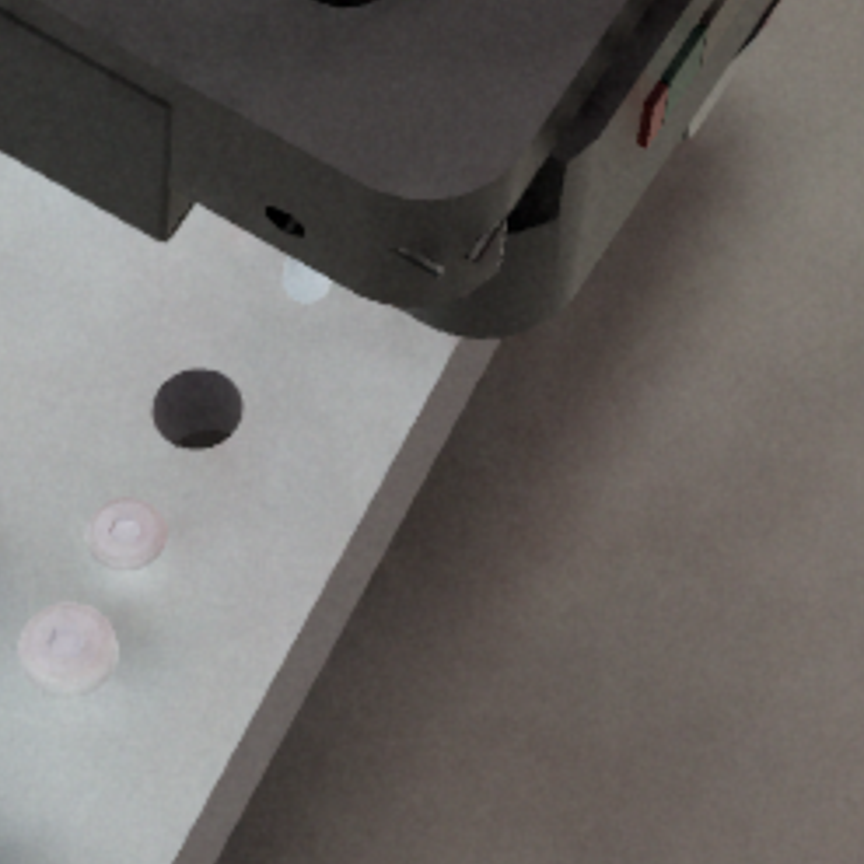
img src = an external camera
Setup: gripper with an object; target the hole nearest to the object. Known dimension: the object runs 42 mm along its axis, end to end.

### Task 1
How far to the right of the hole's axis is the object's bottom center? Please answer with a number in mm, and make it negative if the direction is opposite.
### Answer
8.5
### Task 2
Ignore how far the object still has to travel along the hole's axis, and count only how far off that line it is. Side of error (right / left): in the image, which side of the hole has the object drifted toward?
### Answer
Right
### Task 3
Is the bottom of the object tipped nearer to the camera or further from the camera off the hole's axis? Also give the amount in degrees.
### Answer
Hard to tell from this view: somewhere between 1.0° nearer and 35.0° further. I'd look again from closer, or from another side.
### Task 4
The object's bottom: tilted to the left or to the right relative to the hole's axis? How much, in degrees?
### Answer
Can't tell exactly from this view: probably between 31.0° left and 0.0°. A closer look or another angle would help.
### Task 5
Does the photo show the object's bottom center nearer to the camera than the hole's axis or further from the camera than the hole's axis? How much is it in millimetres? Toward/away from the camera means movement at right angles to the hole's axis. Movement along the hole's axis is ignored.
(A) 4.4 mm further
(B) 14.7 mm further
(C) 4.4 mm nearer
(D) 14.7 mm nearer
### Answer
A
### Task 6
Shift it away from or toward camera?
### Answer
Toward
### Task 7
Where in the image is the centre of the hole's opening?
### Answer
(197, 409)
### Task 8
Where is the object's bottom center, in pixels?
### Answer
(305, 284)
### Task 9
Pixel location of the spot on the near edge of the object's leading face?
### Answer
(308, 307)
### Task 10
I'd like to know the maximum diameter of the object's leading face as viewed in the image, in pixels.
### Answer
50 px
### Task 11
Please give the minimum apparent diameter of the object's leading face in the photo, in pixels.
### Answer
46 px
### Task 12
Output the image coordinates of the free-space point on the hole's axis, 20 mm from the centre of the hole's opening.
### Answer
(171, 267)
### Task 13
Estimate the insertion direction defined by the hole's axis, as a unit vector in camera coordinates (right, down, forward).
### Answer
[0.14, 0.43, 0.89]
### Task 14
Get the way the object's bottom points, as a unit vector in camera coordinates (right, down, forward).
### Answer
[-0.02, 0.33, 0.94]
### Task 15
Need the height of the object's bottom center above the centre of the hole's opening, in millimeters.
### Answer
6.6 mm
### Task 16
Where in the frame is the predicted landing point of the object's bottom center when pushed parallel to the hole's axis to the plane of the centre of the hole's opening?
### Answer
(312, 331)
